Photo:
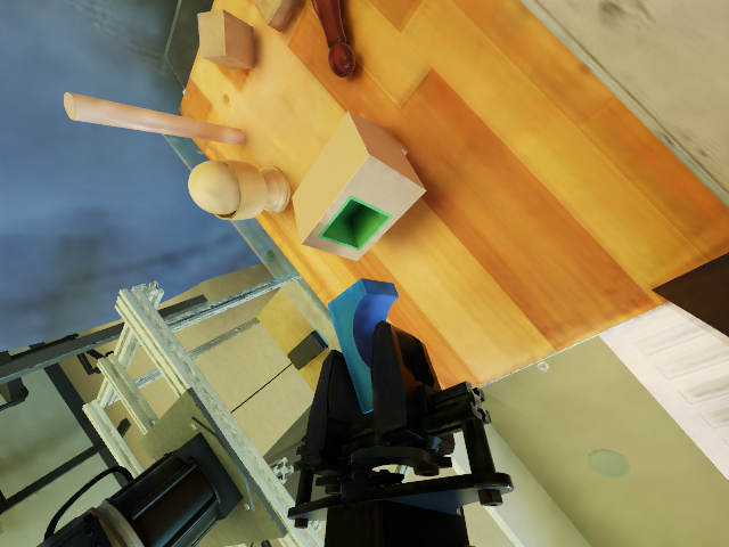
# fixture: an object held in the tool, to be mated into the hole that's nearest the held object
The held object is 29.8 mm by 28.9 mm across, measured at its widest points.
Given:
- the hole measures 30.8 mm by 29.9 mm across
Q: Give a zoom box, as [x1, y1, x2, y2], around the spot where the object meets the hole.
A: [250, 150, 460, 360]
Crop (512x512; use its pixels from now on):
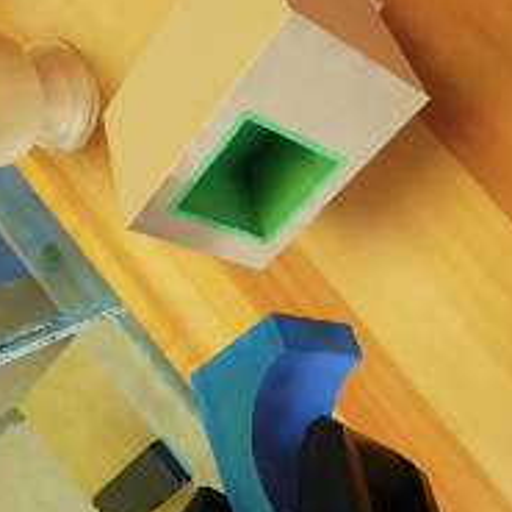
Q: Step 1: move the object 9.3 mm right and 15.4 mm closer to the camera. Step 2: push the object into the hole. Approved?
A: Not yet. Tilt the object's tail end 3° left and 9° closer to the camera, pivoting on its leading end. Roll it 4° counterclockwise, as seen from its tail end. Then make that move, and slide it straight in.
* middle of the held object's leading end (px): [270, 348]
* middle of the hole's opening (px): [257, 185]
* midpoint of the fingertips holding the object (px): [301, 477]
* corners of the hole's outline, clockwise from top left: [247, 118], [339, 162], [266, 239], [175, 208]
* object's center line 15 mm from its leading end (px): [291, 405]
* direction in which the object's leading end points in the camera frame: [-0.33, -0.84, 0.43]
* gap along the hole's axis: 37.0 mm
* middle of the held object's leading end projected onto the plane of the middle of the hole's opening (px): [236, 234]
